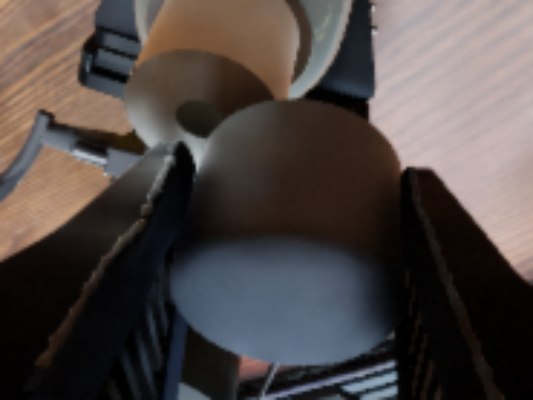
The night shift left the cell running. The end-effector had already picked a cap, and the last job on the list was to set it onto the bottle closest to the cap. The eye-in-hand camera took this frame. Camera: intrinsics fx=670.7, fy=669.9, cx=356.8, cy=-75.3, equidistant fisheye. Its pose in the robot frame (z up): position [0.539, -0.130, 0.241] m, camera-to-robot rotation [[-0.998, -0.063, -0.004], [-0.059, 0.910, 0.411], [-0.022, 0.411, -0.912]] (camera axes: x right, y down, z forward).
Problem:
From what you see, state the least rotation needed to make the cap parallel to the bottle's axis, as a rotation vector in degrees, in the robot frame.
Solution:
[-4, 0, 0]
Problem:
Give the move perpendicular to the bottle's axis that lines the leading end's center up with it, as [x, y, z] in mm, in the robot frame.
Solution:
[16.7, -7.2, 0.0]
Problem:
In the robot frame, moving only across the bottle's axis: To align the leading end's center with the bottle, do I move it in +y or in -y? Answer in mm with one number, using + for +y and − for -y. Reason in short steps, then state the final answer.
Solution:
Move right ≈ -17.8 mm, along [-0.98, 0.19, 0.00]
Move away from the camera ≈ -3.9 mm, along [0.19, 0.98, 0.00]
y: -17.8 × 0.19 + -3.9 × 0.98 = -7.2 mm
=> -7.2
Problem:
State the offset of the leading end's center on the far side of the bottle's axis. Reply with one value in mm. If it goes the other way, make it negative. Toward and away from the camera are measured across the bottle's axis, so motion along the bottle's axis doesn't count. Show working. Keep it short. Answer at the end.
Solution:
Leading end at (301, 179), bottle at (199, 119)
Gap along the axis ≈ 4.4 mm
Pushed straight on, it lands at (303, 160)
Its miss has a component of 17.3 px away from the camera
Scale that way ≈ 4.38 px/mm
Offset = 17.3 / 4.38 = 3.9 mm
=> +3.9
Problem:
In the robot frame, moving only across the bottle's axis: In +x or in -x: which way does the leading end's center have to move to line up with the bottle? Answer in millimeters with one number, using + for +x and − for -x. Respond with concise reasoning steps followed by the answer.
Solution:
Move right ≈ -17.8 mm, along [-0.98, 0.19, 0.00]
Move away from the camera ≈ -3.9 mm, along [0.19, 0.98, 0.00]
x: -17.8 × -0.98 + -3.9 × 0.19 = 16.7 mm
=> +16.7
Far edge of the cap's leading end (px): (282, 243)
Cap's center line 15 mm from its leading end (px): (292, 248)
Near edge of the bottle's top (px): (209, 55)
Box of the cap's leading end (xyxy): [202, 98, 402, 246]
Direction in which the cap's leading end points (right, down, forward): [0.01, -0.35, 0.94]
